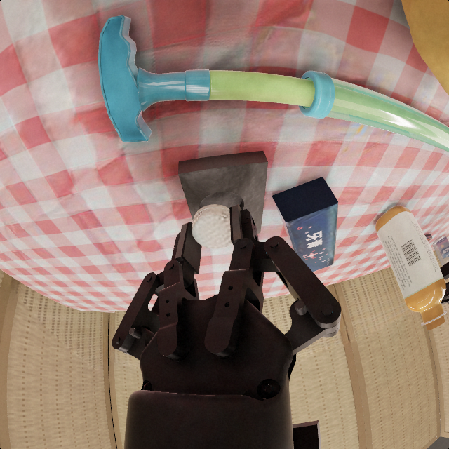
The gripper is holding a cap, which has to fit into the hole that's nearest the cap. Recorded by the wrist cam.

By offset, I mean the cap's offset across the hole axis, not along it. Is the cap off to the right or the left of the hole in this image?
The left
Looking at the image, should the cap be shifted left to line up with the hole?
No
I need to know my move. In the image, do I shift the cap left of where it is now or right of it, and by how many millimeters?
Right of it, 6.7 mm
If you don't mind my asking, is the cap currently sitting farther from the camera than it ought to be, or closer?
closer
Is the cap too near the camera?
Yes
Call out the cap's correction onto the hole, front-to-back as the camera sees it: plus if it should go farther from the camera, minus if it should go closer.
+7.0 mm
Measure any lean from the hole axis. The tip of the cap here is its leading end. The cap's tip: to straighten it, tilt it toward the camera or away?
Toward, by 15°.
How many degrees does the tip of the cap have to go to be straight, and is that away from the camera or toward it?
15°, toward the camera
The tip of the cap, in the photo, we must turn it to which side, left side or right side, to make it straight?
left
